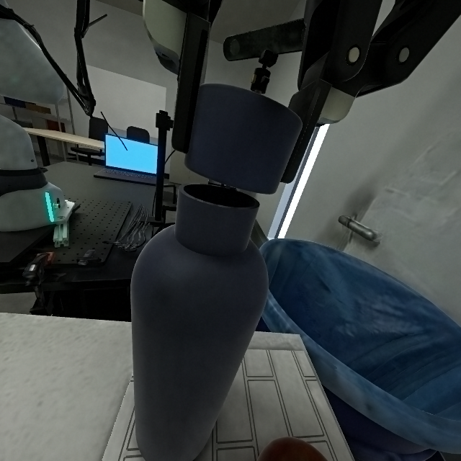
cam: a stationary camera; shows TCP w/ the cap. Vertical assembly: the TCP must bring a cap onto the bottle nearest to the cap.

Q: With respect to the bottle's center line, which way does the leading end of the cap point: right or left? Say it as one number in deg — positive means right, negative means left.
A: -3.9
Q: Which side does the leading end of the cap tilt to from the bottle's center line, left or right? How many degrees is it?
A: Left, 3.9°
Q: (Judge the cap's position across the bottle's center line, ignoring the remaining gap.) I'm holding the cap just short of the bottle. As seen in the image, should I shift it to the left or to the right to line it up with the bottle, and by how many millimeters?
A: To the left, 3.1 mm
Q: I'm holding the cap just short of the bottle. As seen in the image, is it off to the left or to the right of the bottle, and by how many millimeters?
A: To the right, 3.1 mm
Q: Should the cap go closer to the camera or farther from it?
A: Closer
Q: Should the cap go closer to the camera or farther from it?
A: Closer
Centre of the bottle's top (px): [220, 194]
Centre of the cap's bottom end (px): [230, 178]
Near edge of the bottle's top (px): [217, 206]
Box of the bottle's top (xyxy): [178, 182, 259, 209]
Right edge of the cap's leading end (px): [273, 191]
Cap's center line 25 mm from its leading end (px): [248, 116]
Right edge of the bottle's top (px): [259, 203]
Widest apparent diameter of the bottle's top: 83 px
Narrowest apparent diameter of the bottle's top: 20 px
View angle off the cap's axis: 82.5°
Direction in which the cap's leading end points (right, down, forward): [-0.28, 0.87, 0.40]
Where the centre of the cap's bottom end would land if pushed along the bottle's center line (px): [227, 193]
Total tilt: 4.0°
